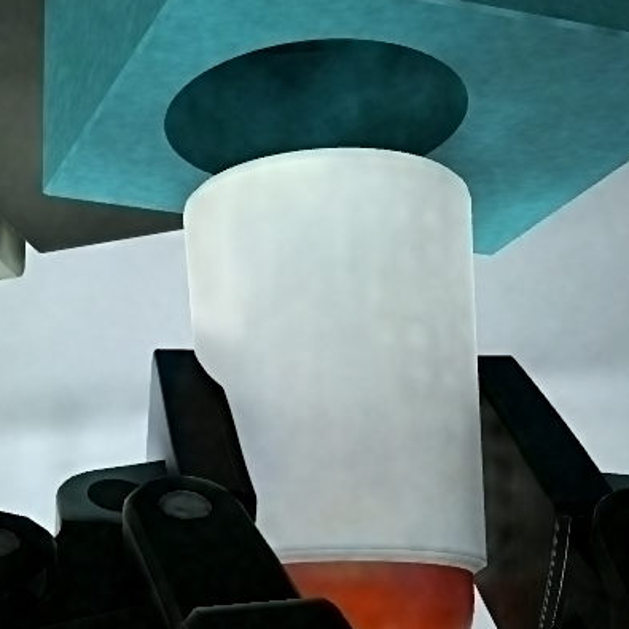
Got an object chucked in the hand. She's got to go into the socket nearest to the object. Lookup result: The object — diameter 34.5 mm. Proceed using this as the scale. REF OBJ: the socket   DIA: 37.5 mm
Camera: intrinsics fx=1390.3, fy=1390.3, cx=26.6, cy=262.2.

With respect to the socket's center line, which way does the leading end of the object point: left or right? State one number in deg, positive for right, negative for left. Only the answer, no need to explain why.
1
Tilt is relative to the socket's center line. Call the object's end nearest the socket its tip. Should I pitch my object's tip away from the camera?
Yes.
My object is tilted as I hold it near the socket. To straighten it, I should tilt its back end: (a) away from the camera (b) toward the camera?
b
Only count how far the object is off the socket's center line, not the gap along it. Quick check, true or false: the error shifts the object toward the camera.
False
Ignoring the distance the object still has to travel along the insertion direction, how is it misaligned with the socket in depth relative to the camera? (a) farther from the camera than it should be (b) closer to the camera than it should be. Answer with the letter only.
a
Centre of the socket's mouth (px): (313, 120)
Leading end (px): (323, 199)
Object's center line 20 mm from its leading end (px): (332, 356)
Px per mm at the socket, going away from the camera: 3.9
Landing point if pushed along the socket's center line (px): (317, 122)
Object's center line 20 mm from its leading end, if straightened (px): (335, 352)
